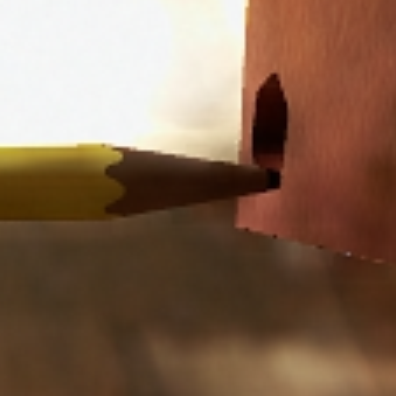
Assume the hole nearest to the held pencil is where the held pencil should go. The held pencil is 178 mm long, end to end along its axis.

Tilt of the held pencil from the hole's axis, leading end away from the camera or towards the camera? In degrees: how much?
towards, 3°
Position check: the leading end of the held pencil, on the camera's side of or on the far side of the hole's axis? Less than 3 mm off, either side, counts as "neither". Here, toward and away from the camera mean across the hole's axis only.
camera's side
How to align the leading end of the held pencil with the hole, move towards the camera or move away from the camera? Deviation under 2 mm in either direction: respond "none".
away
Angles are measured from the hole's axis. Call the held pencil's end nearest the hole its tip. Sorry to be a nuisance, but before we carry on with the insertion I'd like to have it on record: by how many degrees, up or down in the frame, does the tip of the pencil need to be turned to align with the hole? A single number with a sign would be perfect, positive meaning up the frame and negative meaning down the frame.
-3°
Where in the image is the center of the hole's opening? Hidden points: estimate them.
[268, 130]
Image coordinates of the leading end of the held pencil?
[282, 179]
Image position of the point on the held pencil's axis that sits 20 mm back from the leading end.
[70, 182]
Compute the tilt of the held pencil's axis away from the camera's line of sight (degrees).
76°
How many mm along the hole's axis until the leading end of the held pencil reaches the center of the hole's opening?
1.2 mm
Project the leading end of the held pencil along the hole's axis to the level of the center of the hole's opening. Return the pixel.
[294, 180]
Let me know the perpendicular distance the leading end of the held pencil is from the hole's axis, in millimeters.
9.8 mm
